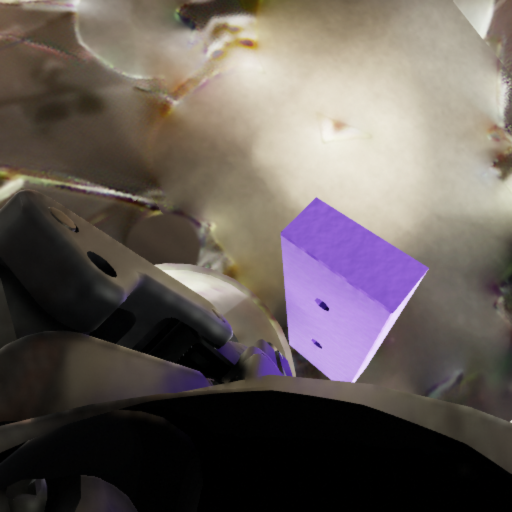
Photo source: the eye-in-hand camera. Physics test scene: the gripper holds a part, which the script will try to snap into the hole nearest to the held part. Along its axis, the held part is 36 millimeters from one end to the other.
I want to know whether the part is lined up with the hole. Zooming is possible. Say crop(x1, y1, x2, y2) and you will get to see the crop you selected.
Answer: crop(240, 260, 350, 370)
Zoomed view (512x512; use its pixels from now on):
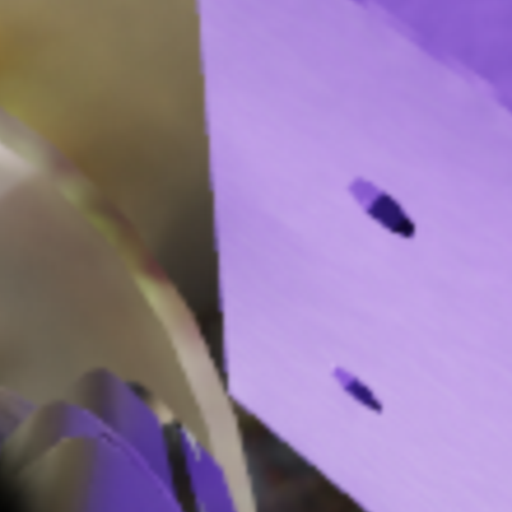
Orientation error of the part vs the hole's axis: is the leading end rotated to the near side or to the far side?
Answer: far side
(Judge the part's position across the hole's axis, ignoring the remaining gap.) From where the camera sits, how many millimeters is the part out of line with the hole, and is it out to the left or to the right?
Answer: 4 mm, to the left
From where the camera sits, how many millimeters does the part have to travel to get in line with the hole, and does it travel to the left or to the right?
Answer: 4 mm, to the right
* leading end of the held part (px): (149, 402)
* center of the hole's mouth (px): (380, 206)
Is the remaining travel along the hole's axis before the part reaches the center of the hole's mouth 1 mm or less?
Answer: no
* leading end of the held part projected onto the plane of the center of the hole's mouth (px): (344, 184)
